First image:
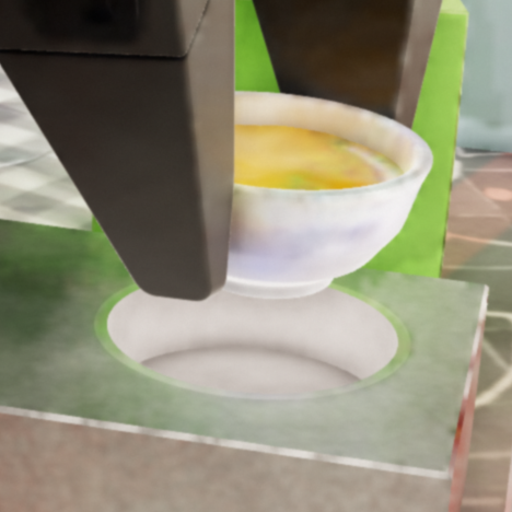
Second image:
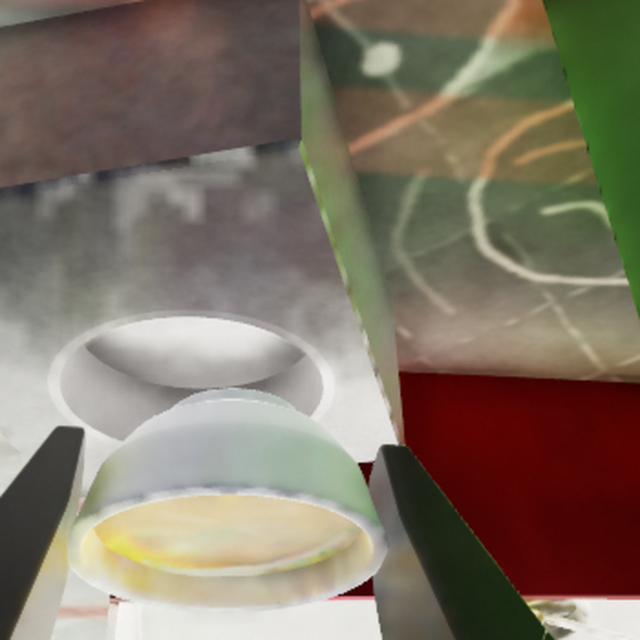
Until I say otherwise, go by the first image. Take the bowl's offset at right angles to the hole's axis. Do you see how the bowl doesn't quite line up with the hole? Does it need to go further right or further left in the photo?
It needs to go further left.

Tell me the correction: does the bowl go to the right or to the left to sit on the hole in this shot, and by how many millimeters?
To the left, 1 millimeter

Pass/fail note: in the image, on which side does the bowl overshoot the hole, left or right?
Right

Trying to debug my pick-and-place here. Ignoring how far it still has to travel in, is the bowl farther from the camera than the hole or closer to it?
Farther

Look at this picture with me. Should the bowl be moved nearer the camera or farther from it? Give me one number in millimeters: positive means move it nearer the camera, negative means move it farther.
+6 mm
